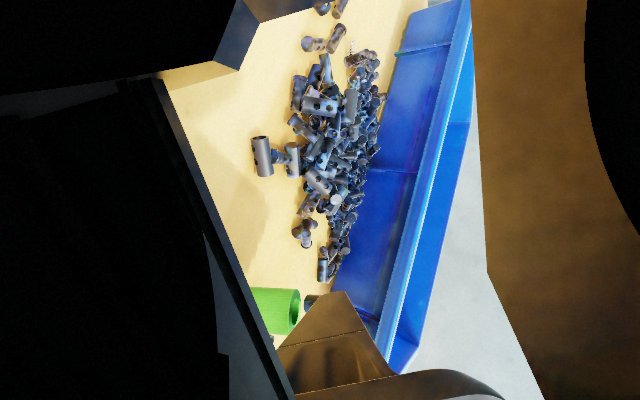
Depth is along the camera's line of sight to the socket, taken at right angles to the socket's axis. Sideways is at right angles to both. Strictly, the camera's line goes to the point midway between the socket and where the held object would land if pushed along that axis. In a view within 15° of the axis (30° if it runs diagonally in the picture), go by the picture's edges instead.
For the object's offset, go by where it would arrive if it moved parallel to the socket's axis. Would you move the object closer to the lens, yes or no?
Yes
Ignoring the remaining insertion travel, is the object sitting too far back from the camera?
Yes.
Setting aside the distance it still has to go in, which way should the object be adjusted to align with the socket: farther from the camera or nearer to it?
Nearer
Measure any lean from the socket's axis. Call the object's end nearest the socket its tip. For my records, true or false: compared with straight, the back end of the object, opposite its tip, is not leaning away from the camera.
True
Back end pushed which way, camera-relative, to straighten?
Away from the camera.
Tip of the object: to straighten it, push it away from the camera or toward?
Toward
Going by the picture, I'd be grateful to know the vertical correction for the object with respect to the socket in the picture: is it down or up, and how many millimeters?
Down, 3.6 mm
